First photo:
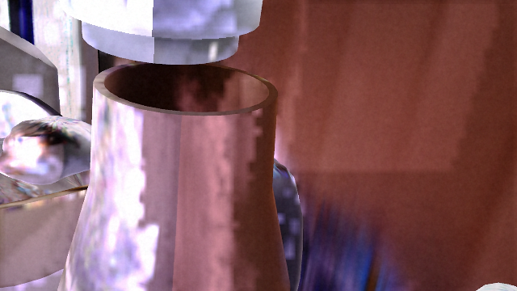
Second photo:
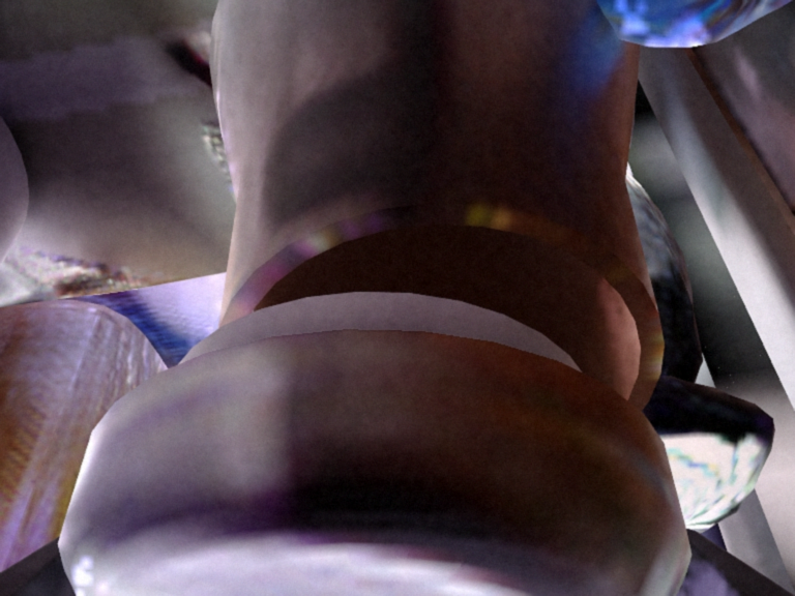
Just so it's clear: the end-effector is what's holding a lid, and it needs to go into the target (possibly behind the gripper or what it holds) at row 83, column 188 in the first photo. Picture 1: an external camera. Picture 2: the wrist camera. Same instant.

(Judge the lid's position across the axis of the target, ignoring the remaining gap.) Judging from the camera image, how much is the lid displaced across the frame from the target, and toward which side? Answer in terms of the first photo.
12 mm toward the left

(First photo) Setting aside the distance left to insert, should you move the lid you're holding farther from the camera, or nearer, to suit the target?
Nearer

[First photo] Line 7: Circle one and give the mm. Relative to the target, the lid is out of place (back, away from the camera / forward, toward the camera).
Back, away from the camera, 6 mm

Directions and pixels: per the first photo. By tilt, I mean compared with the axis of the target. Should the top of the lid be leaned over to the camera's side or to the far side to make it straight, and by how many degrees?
To the far side, 5 degrees.

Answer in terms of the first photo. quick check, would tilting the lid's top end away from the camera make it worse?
no
